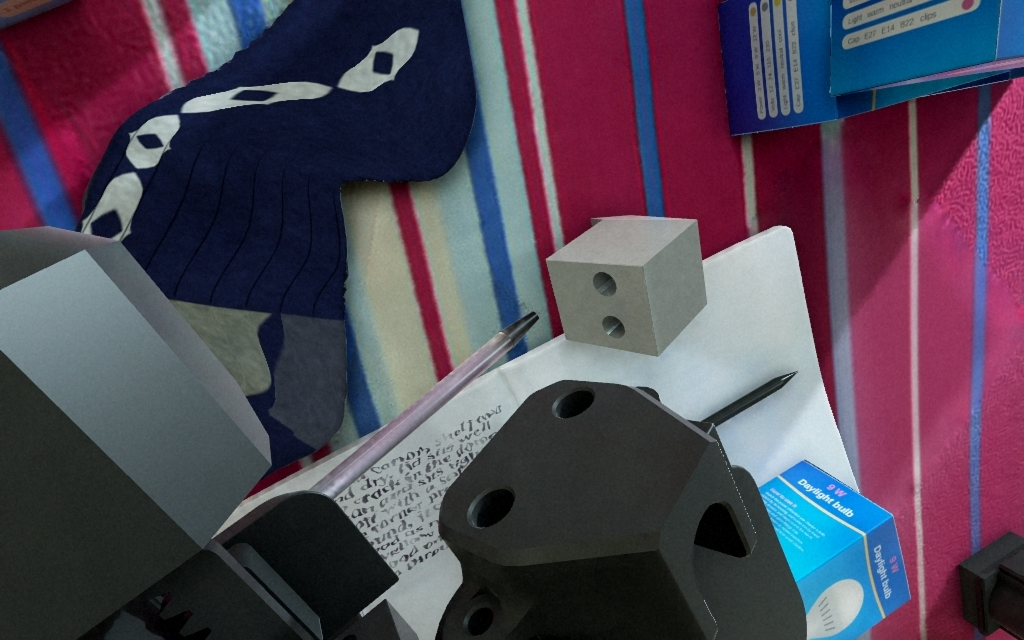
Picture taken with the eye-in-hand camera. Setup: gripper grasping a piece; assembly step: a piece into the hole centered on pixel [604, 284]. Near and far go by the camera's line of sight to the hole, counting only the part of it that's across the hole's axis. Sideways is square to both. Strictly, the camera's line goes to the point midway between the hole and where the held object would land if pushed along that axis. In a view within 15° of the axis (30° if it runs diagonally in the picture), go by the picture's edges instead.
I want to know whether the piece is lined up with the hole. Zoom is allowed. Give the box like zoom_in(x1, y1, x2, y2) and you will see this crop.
zoom_in(450, 200, 660, 410)
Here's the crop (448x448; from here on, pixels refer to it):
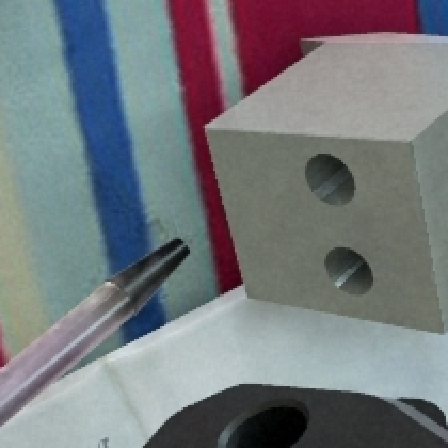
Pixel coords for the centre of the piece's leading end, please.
(185, 243)
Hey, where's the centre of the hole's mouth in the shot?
(329, 180)
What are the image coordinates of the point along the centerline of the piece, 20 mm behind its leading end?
(107, 308)
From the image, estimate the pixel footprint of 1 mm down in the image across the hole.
5.1
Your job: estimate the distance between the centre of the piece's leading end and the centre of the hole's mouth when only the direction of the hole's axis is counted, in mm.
36.7
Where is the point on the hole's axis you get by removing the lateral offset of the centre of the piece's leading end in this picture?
(218, 271)
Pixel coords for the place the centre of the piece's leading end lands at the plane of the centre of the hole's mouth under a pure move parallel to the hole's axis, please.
(298, 155)
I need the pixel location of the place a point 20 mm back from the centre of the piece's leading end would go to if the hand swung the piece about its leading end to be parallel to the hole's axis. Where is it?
(113, 299)
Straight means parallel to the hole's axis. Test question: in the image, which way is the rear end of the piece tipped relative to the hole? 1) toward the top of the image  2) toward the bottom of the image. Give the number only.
2
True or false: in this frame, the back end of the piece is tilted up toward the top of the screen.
False
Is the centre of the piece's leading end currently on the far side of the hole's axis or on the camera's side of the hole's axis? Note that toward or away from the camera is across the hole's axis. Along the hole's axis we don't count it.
far side
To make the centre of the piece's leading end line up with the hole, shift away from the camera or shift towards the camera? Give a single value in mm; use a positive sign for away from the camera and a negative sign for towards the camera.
-2.3
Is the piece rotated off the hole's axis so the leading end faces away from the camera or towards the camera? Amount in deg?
11 degrees towards
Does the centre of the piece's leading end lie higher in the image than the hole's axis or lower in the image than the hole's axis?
higher
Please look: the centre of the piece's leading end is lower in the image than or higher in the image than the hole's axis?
higher
